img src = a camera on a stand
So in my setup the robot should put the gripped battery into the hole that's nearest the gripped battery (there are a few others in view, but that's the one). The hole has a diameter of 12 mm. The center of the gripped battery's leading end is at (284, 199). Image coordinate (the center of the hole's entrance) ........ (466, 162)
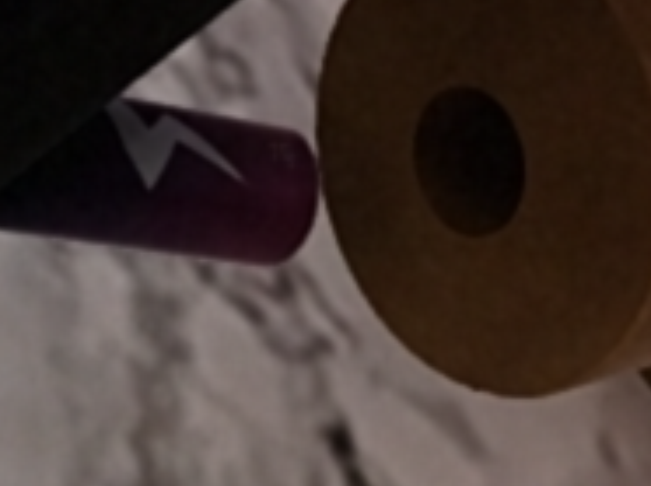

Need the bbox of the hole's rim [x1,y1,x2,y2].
[413, 85, 524, 237]
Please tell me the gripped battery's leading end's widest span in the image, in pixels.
144 px
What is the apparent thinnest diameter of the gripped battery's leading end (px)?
81 px
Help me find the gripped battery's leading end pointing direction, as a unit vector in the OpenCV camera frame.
[0.90, 0.13, 0.41]
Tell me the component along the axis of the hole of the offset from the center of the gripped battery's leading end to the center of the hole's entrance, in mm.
19.2 mm
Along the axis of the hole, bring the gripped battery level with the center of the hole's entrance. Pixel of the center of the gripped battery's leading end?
(485, 159)
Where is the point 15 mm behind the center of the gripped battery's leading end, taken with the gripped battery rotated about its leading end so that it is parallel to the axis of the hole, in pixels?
(102, 235)
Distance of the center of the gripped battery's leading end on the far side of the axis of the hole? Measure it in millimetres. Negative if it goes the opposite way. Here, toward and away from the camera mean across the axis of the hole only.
-2.1
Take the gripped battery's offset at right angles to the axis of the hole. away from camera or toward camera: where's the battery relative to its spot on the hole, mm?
toward camera, 2.1 mm
